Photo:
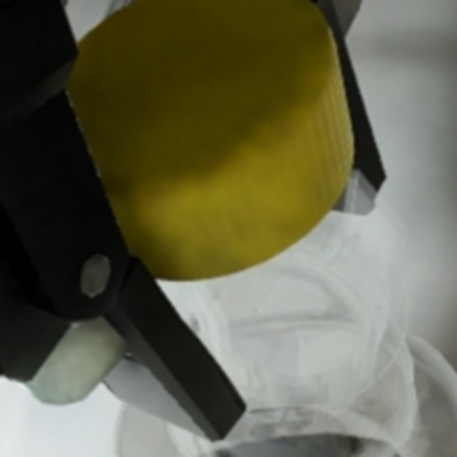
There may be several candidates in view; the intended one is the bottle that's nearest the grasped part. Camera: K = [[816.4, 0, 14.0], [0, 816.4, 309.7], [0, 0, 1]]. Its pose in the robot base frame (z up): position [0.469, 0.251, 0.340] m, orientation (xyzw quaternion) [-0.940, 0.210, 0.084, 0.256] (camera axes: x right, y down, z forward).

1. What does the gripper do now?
Tilt the grasped part's top 11° right and 7° toward the camera, pivoting on its bottom. Move the grasped part 10 mm right and 5 mm toward the camera. Then guide it straight on.
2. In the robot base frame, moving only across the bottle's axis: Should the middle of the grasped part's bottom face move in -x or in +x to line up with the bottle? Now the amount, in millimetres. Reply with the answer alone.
+x, 7 mm
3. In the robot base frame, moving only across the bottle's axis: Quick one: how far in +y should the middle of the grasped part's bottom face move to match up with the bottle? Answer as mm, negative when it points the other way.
-9
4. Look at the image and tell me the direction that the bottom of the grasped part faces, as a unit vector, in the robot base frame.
[0.11, -0.19, -0.98]
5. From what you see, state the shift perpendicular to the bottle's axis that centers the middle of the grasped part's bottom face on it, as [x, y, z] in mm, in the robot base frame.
[6.6, -8.9, 0.0]
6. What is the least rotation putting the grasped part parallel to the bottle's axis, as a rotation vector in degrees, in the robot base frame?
[11, 6, 0]
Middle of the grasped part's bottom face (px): (207, 170)
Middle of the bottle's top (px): (289, 244)
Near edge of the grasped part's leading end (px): (204, 282)
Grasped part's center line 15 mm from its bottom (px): (174, 84)
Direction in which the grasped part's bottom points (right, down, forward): [0.42, 0.53, 0.73]
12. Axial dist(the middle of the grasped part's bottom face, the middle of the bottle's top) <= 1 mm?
No
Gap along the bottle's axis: 11 mm
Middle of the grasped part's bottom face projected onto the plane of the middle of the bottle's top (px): (212, 218)
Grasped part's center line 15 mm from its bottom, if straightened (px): (199, 91)
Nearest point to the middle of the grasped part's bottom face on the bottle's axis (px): (291, 197)
